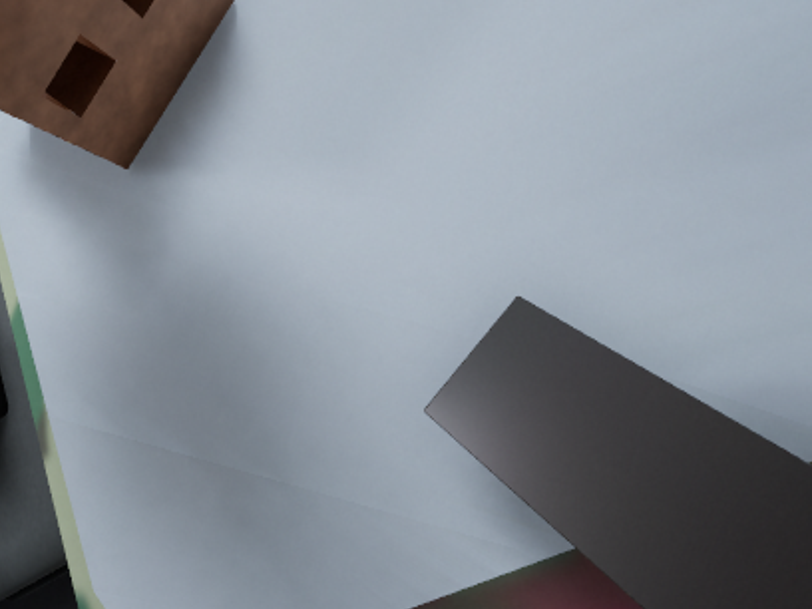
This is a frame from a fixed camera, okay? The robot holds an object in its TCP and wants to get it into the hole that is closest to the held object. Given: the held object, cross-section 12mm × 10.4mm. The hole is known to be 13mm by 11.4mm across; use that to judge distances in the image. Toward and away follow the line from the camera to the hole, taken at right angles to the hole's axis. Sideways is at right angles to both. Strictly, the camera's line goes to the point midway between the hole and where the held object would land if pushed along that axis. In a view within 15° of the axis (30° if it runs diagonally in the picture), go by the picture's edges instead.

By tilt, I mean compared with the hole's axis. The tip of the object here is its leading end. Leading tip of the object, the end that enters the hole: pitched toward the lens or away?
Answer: Away

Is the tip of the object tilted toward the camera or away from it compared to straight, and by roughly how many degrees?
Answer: Away from the camera, 15°

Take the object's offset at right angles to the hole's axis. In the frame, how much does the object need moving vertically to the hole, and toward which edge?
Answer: 3.1 mm, toward the top edge

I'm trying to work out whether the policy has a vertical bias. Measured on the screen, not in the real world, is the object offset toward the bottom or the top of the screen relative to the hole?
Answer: Bottom

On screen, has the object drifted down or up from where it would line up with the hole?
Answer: Down
